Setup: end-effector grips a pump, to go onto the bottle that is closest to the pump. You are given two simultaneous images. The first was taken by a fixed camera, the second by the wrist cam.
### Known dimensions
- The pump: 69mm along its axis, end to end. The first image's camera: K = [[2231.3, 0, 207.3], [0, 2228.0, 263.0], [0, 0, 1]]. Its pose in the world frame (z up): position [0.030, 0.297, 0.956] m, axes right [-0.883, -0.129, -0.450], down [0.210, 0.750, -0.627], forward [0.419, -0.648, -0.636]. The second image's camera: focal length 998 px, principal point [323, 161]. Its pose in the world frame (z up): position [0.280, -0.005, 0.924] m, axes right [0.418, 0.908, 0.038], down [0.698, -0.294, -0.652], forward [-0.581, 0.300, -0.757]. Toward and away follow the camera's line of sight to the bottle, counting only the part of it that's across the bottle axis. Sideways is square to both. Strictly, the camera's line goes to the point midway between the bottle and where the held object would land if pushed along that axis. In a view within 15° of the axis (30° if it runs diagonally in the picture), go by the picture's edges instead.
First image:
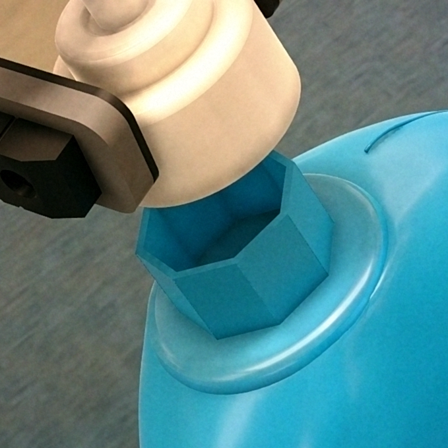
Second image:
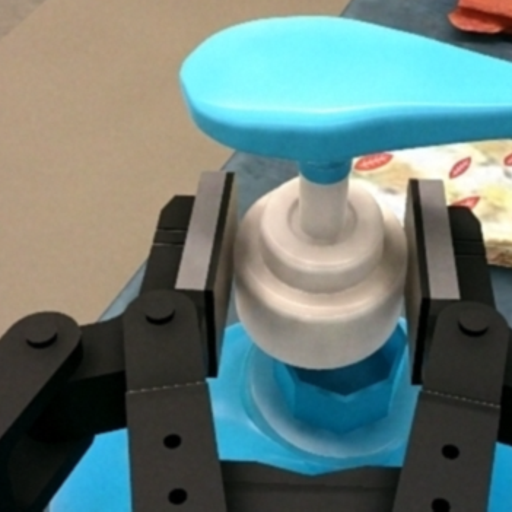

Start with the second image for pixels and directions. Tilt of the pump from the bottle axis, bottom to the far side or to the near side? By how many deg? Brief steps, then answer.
Bottom at [319, 294]
50 mm back along its center line: [325, 138]
If it were straight, that would be at [329, 137]
The difference has a component of 1.2 px to the near side
At about 4.24 px/mm, that's 1.2 / 4.24 = 0.3 mm
Its tail end leans asin(0.3 / 50) = 0° that way
Final answer: 0 degrees
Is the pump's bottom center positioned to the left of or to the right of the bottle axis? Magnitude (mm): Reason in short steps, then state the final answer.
Bottom at [319, 294], bottle at [341, 340]
Gap along the axis ≈ 14.8 mm
Pushed straight on, it lands at [316, 331]
Its miss has a component of 25.2 px left
Scale that way ≈ 4.48 px/mm
Offset = 25.2 / 4.48 = 5.6 mm
Final answer: 5.6 mm left
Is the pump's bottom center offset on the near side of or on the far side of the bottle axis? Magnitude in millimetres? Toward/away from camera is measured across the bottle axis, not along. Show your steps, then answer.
The second image: bottom at [319, 294], bottle at [341, 340]
The first image: bottom at [200, 123], bottle at [214, 207]
Let g be the gap along the axis, d the offset away from the second image's camera, and s the offset to the right in the second image
s ≈ -5.6 mm
In the second image it looks 9.1 mm out along the axis: 0.51 g + 0.86 d + 0.02 s = 9.1
In the first image it looks 12.3 mm out along the axis: 0.78 g - 0.54 d - 0.3 s = 12.3
Solving: g = 14.9 mm, d = 1.9 mm
Final answer: 1.9 mm to the far side
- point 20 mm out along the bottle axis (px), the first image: [157, 126]
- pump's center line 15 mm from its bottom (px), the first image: [156, 58]
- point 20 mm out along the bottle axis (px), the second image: [346, 290]
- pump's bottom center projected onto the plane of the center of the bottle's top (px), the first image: [240, 183]
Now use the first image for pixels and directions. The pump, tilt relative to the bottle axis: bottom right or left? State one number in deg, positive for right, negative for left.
0
